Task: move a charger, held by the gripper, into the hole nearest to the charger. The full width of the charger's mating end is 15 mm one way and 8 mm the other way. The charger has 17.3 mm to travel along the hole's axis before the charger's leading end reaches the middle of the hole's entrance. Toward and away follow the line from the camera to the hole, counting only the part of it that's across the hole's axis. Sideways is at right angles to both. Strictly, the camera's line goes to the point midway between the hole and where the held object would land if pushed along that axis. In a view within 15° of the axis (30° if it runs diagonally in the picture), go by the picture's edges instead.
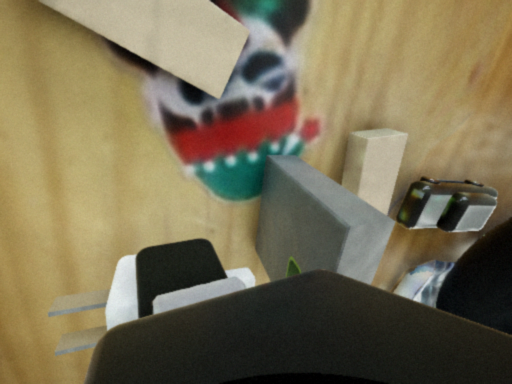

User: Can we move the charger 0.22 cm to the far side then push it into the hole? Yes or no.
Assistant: No. Swing the charger's tail end 4° to the far side, pivoting on its leading end. Roll it 9° clockwise, as seen from its tail end. Then make that move, and push it straight in.
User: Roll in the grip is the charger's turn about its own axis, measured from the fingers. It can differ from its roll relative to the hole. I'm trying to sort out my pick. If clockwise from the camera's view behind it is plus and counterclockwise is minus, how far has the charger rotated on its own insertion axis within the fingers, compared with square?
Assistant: -10°
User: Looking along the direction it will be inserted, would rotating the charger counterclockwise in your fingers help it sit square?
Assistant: No
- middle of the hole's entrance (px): (292, 280)
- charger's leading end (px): (251, 289)
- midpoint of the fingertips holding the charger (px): (175, 286)
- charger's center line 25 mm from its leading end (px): (178, 302)
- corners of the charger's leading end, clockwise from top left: (249, 264), (257, 277), (254, 314), (246, 299)
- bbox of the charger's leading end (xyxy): [246, 264, 257, 314]
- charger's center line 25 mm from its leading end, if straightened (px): (178, 301)
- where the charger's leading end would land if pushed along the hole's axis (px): (294, 281)
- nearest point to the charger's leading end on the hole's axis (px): (249, 288)
